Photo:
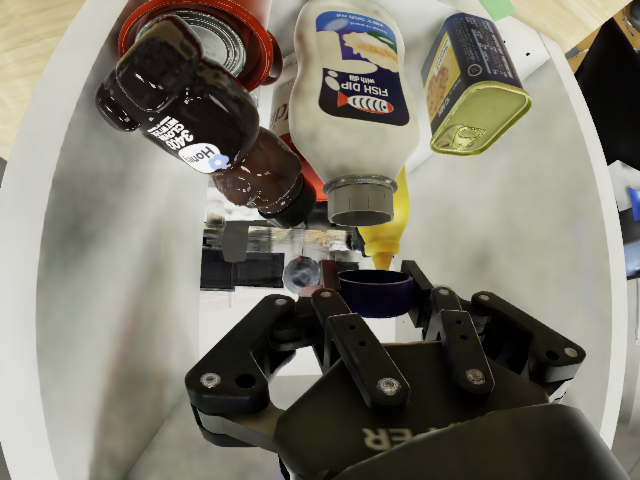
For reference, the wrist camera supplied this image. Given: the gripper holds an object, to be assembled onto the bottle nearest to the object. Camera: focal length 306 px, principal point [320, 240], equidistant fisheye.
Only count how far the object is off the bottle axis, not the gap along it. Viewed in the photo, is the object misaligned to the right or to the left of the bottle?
Right

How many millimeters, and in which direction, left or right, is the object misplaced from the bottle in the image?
5.9 mm, right

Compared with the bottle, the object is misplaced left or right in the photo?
Right

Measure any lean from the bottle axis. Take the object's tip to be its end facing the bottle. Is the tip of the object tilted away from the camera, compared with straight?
No

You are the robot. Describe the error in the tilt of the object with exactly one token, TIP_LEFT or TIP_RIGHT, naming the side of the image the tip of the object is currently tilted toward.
TIP_RIGHT

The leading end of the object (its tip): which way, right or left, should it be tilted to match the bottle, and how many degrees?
Left, 3°

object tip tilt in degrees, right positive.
3
